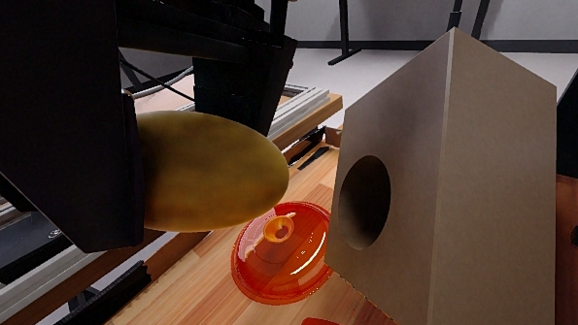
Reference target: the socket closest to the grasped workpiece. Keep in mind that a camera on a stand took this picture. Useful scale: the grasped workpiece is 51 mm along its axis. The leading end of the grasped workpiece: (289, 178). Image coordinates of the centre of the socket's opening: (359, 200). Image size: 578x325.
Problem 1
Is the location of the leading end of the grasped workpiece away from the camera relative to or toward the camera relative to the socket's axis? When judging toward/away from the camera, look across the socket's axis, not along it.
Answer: Toward
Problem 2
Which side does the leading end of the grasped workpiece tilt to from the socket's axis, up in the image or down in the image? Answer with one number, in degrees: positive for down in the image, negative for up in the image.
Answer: -7
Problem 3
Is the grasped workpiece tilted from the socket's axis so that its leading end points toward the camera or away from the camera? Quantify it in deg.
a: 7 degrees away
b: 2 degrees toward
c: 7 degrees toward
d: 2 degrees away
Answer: c
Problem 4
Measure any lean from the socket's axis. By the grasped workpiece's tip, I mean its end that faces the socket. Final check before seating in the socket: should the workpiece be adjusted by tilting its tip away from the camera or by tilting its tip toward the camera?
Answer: It should be adjusted by tilting its tip 7° away from the camera.
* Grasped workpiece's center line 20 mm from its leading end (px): (220, 174)
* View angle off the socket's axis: 59 degrees
